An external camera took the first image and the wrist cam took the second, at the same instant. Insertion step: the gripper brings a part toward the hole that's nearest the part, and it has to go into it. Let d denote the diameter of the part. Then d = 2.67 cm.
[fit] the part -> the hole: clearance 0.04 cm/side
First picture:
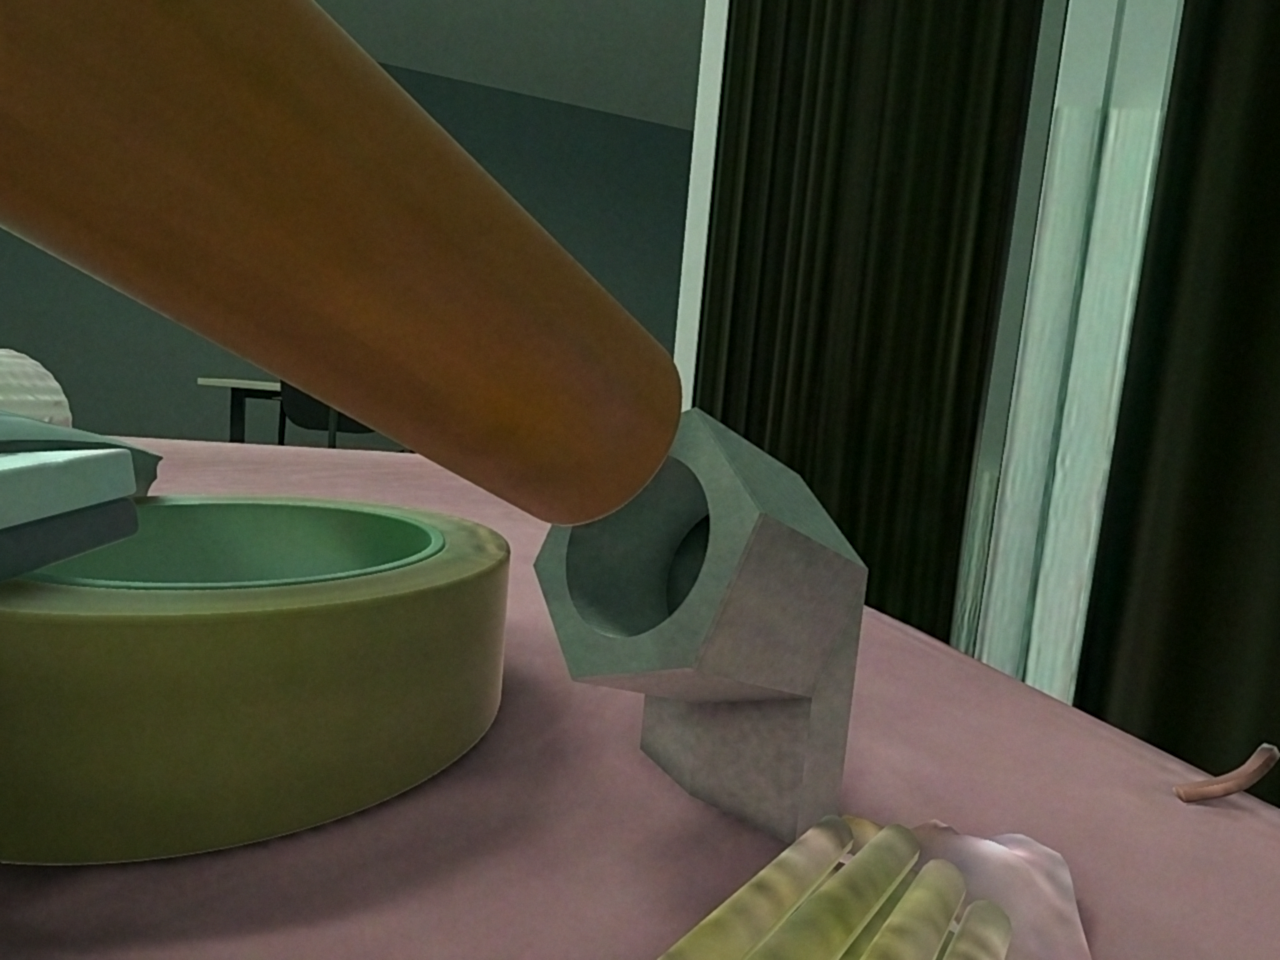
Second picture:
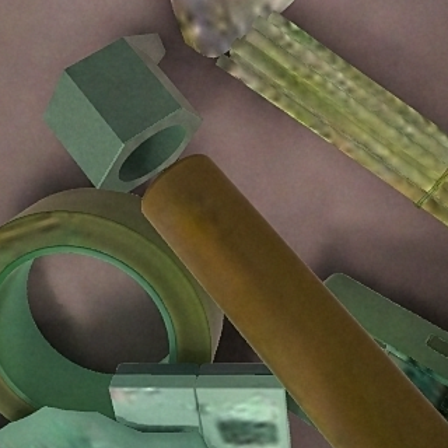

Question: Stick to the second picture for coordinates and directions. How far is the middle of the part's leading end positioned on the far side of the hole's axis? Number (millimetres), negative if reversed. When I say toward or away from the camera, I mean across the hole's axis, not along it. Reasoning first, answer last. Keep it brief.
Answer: The second picture: leading end at (174, 182), hole at (152, 153)
The first picture: leading end at (599, 432), hole at (632, 542)
Let g be the gap along the axis, d the offset away from the second picture's camera, and s the offset to the right in the second picture
s ≈ -0.4 mm
In the second picture it looks 10.9 mm out along the axis: 0.94 g + 0.35 d = 10.9
In the first picture it looks -11.4 mm across the axis (down is positive): 0.96 d + 0.29 s = -11.4
Solving: g = 16.0 mm, d = -11.8 mm
Final answer: -11.8

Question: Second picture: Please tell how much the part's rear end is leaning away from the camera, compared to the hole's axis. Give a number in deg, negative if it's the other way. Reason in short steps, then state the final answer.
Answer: If it were straight, the part would be seen about 73° from end-on
It's seen about 66° from end-on
Its rear end leans 73 - 66 = 7° nearer to the camera, so its leading end points further from the camera
Final answer: -7

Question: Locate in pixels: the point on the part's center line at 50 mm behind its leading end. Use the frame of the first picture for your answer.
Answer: (206, 140)

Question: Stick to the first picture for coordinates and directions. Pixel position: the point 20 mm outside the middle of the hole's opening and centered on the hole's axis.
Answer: (528, 500)

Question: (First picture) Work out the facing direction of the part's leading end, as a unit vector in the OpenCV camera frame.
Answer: [0.56, 0.40, 0.72]

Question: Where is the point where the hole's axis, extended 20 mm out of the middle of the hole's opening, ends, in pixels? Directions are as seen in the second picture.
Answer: (189, 199)

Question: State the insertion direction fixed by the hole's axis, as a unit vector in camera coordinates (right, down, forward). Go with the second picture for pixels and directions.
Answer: [-0.62, -0.76, 0.21]

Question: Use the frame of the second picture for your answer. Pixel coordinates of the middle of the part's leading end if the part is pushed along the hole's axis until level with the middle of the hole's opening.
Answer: (143, 144)

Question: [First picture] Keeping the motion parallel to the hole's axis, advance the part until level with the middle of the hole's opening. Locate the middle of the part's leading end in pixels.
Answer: (675, 473)
